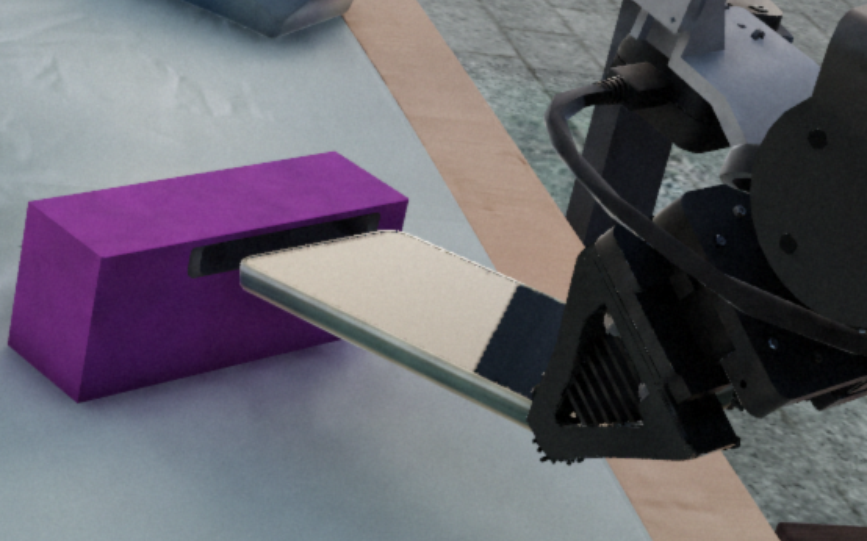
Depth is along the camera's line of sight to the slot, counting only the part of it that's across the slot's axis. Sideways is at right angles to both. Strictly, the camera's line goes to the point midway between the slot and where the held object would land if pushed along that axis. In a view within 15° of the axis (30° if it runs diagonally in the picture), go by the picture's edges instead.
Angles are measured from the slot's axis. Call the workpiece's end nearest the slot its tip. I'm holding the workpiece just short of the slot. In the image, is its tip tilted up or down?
Down
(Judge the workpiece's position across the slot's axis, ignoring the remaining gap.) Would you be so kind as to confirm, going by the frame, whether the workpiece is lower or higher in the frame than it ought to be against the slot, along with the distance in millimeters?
Higher, 3 mm
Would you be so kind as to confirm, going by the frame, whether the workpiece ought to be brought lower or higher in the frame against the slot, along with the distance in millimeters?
Lower, 3 mm
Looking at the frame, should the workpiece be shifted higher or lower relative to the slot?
Lower
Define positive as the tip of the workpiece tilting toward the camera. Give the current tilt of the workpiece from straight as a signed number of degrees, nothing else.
-5
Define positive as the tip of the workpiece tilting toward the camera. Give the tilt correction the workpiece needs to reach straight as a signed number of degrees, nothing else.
5
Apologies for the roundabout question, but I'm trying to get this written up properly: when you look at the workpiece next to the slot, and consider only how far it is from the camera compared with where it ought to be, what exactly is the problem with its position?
It's too far from the camera
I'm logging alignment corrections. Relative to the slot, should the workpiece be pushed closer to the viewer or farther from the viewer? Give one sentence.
It should be pushed closer to the viewer.
